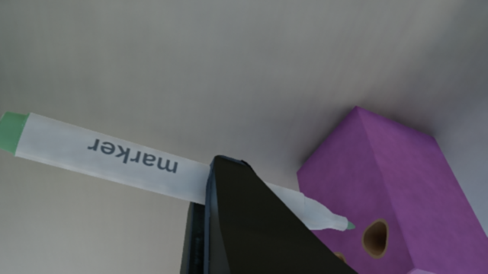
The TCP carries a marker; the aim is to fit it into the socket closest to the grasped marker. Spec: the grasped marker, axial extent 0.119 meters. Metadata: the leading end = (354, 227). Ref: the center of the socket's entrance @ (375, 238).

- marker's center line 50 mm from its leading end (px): (232, 193)
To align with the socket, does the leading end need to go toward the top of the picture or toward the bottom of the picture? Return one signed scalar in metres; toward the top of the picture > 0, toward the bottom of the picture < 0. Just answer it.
-0.0019
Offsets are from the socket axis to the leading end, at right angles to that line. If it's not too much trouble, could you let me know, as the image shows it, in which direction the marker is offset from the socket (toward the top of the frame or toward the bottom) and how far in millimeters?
Toward the top of the frame, 1.9 mm
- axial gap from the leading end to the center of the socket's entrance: 0.0137 m
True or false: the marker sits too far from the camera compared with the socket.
False
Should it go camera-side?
No.
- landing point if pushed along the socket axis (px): (383, 235)
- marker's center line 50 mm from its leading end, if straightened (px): (232, 192)
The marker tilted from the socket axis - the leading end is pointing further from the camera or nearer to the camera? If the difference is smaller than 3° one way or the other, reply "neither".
neither
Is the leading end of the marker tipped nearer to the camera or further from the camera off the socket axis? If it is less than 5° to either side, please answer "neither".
neither
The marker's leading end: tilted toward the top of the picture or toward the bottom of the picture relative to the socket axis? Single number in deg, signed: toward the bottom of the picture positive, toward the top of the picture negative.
0
